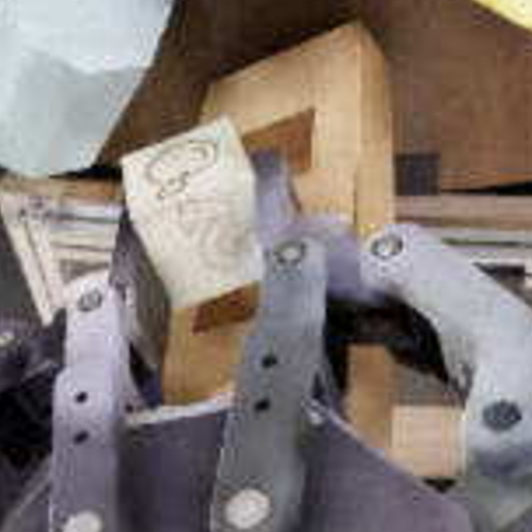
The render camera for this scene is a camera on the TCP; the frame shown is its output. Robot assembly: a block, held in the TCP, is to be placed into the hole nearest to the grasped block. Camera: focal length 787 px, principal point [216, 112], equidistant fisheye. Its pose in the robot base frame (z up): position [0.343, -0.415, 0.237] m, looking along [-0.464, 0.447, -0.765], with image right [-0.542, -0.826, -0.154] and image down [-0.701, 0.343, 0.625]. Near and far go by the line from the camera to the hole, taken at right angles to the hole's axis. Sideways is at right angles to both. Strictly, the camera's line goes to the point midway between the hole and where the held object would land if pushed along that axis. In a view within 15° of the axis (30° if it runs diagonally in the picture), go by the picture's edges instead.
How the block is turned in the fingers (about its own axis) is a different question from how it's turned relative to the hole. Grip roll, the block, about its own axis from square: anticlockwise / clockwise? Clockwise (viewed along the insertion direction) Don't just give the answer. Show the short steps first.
Across its leading end, its midline runs from [167, 276] to [275, 235]
Square in the fingers, that would run from [167, 269] to [277, 242]
So it's rolled about 11° anticlockwise
Answer: anticlockwise

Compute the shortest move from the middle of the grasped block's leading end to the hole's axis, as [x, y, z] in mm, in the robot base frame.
[0.0, -1.0, -2.2]

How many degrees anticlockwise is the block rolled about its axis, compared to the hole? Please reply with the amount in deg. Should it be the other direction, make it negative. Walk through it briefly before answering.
Across its leading end, its midline runs from [167, 276] to [275, 235]
Matched to the hole, that would run from [169, 261] to [276, 249]
So it's rolled about 23° anticlockwise
Answer: 23

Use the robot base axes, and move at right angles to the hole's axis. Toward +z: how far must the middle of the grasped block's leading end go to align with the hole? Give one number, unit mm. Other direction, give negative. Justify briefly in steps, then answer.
Move to the right ≈ 2.2 mm, along [0.00, -0.79, -0.61]
Move away from the viewer ≈ 1.1 mm, along [0.00, 0.61, -0.79]
z: 2.2 × -0.61 + 1.1 × -0.79 = -2.2 mm
Answer: -2.2

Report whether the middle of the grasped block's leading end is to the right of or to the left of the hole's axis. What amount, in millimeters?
2.2 mm left

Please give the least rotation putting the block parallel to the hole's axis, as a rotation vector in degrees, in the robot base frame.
[0, -7, 13]

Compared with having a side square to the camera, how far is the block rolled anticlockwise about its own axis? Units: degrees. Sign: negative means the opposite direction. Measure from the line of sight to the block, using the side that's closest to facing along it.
-4

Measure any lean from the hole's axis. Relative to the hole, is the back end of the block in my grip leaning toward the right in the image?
Yes

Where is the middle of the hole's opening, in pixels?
[249, 275]

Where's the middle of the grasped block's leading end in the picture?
[221, 256]

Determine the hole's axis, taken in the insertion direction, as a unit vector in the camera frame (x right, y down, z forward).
[0.54, 0.70, 0.46]

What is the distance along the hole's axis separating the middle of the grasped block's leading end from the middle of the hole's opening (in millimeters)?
11.7

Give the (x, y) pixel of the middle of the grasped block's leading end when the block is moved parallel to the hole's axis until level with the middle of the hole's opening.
[245, 282]

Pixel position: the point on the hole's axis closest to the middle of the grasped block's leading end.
[226, 248]
